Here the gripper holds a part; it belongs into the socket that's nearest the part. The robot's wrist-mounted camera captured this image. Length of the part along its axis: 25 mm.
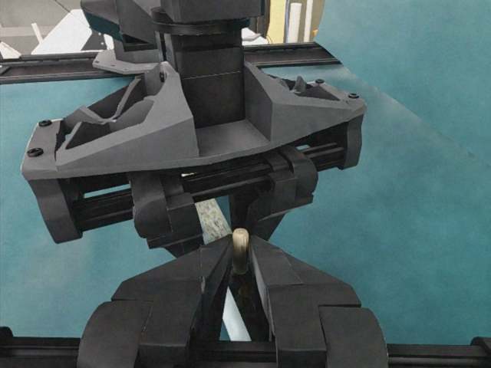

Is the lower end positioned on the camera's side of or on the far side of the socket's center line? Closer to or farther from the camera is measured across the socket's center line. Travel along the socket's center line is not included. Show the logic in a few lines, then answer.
Lower end at (240, 271), socket at (246, 290)
Gap along the axis ≈ 3.2 mm
Pushed straight in, it lands at (240, 274)
Its miss has a component of 15.6 px away from the camera
Scale that way ≈ 1.61 px/mm
Offset = 15.6 / 1.61 = 9.7 mm
So: Far side

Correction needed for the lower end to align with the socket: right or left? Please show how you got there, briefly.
Lower end at (240, 271), socket at (246, 290)
Gap along the axis ≈ 3.2 mm
Pushed straight in, it lands at (240, 274)
Its miss has a component of 5.9 px left
Scale that way ≈ 1.91 px/mm
Offset = 5.9 / 1.91 = 3.1 mm
So: Right

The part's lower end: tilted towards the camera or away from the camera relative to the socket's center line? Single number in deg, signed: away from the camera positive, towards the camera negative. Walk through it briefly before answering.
If it were straight, the part would be seen about 38° from end-on
It's seen about 52° from end-on
Its upper end leans 52 - 38 = 14° away from the camera, so its lower end points towards the camera
So: -14

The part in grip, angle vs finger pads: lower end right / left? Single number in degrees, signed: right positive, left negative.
0

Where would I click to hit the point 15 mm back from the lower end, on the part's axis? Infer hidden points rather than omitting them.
(240, 247)

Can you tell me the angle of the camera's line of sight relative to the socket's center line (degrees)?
35

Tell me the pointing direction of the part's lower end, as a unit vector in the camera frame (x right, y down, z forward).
[-0.01, 0.92, 0.39]

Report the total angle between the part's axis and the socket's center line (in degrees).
13
